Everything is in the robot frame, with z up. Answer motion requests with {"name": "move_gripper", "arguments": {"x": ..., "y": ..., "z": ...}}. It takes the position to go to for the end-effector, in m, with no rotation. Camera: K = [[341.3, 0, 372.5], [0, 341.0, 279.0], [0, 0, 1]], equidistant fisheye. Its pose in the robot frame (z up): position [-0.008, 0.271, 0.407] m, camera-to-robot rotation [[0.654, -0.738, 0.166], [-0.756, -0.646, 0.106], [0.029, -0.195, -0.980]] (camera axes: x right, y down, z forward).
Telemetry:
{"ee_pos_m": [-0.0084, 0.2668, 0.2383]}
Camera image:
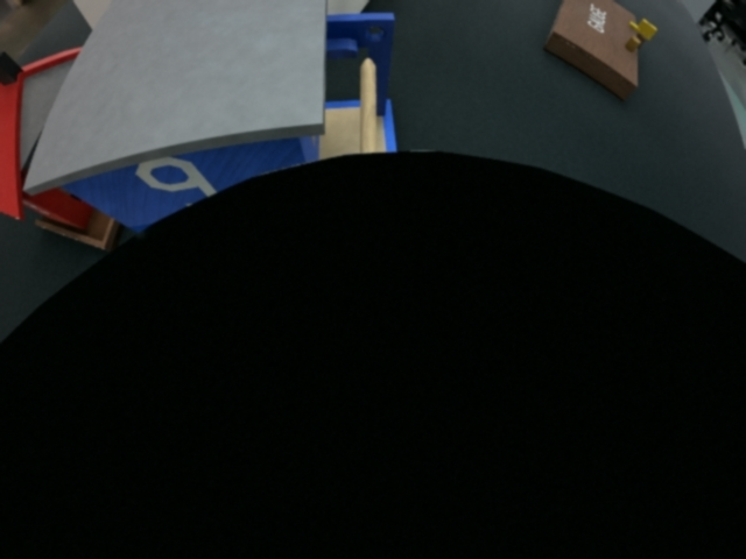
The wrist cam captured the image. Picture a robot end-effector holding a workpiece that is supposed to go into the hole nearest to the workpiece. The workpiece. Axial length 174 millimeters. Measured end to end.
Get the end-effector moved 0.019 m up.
{"name": "move_gripper", "arguments": {"x": -0.0084, "y": 0.2668, "z": 0.2573}}

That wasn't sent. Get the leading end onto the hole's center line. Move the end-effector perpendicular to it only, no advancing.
{"name": "move_gripper", "arguments": {"x": -0.0042, "y": 0.2626, "z": 0.2364}}
